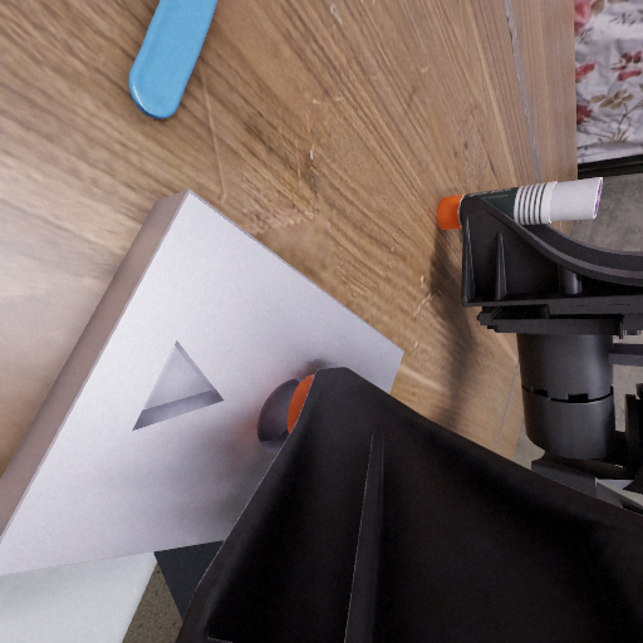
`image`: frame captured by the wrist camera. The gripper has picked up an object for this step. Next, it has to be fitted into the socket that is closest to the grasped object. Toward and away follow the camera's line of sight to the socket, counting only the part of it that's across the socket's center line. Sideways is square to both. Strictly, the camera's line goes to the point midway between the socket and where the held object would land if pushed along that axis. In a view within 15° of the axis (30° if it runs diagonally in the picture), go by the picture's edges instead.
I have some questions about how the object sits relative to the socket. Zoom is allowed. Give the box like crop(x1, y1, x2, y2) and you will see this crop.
crop(200, 320, 400, 520)
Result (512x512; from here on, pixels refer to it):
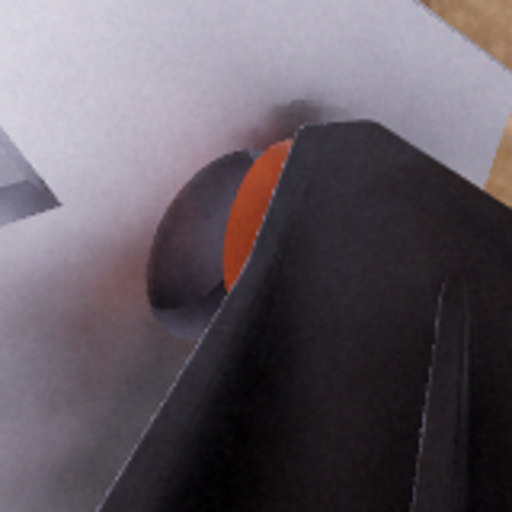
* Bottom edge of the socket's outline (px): (179, 337)
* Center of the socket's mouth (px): (230, 244)
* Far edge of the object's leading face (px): (312, 253)
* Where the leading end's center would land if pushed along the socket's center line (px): (244, 210)
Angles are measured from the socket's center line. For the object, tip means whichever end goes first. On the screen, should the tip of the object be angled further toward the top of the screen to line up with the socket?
Yes
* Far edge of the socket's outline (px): (283, 273)
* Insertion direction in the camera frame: [-0.70, -0.16, 0.70]
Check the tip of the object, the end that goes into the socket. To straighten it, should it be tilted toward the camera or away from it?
Away from it
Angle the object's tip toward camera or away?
away
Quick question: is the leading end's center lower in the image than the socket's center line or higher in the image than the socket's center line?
Higher
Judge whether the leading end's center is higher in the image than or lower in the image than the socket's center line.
Higher
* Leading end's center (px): (276, 227)
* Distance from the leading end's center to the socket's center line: 6 mm
